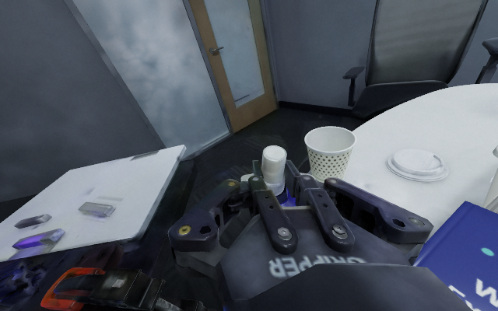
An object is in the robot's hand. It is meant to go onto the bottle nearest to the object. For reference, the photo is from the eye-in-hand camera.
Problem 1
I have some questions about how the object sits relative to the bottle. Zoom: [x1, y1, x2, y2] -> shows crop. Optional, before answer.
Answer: [220, 130, 320, 230]
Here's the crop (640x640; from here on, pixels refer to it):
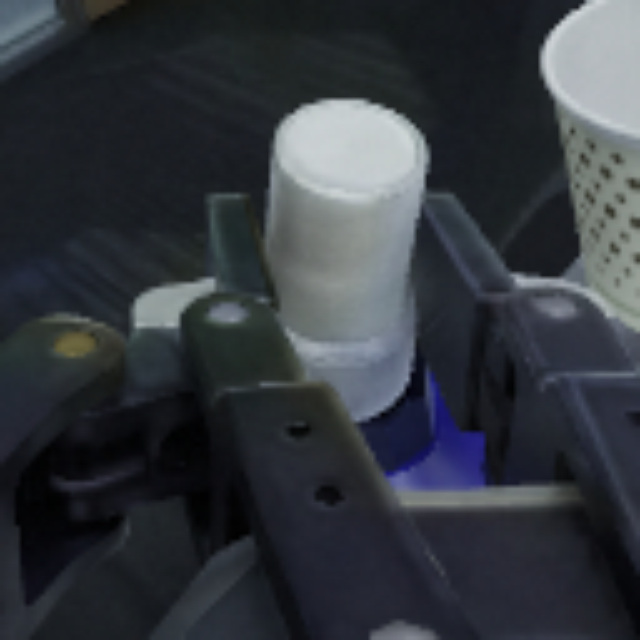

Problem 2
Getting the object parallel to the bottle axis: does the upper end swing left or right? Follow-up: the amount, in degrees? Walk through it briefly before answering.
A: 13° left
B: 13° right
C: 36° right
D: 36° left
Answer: Leading end at (323, 354)
30 mm back along its center line: (340, 229)
If it were straight, that would be at (290, 218)
The difference has a component of 46.1 px right
At about 6.66 px/mm, that's 46.1 / 6.66 = 6.9 mm
Its upper end leans asin(6.9 / 30) = 13° that way, so its leading end points left
Final answer: A

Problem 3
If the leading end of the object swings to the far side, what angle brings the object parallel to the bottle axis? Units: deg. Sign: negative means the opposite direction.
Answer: -8

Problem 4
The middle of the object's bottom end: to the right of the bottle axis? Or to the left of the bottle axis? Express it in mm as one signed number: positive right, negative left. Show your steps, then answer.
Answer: Leading end at (323, 354), bottle at (360, 375)
Gap along the axis ≈ 6.0 mm
Pushed straight on, it lands at (329, 378)
Its miss has a component of 31.2 px left
Scale that way ≈ 5.88 px/mm
Offset = 31.2 / 5.88 = 5.3 mm
Final answer: -5.3

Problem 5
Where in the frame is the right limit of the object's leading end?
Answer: (408, 348)

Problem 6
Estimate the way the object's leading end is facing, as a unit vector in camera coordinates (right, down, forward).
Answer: [0.00, 0.75, 0.67]
